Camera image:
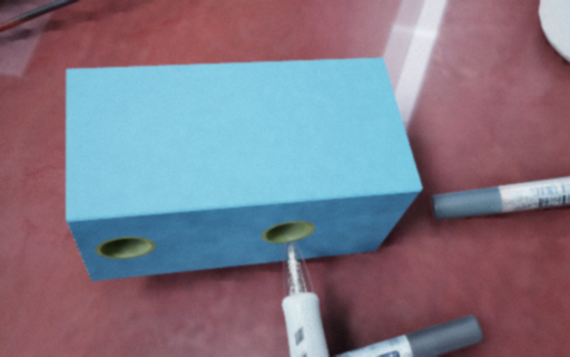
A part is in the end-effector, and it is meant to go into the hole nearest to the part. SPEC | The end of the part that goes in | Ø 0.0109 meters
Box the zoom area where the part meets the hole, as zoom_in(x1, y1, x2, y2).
zoom_in(220, 157, 420, 357)
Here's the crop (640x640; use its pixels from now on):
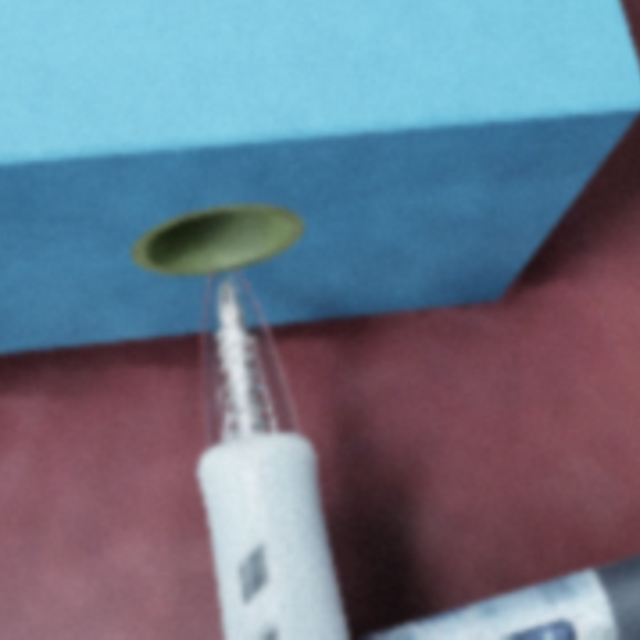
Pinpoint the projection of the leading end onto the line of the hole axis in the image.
(220,253)
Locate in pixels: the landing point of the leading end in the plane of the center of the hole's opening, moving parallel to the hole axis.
(221,258)
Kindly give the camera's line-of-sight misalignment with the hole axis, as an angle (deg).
68°
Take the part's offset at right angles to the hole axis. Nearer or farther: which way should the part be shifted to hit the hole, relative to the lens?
Nearer
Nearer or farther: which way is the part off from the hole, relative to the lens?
Farther
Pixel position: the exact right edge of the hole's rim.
(291,228)
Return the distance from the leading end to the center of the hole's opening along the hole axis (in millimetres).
1.2 mm
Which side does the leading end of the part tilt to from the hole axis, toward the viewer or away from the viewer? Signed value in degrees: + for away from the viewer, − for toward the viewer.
-2
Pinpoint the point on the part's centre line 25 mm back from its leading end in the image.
(269,533)
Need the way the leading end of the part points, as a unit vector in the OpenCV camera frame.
[-0.16, -0.89, 0.42]
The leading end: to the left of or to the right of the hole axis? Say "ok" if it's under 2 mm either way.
ok
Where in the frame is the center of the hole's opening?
(218,241)
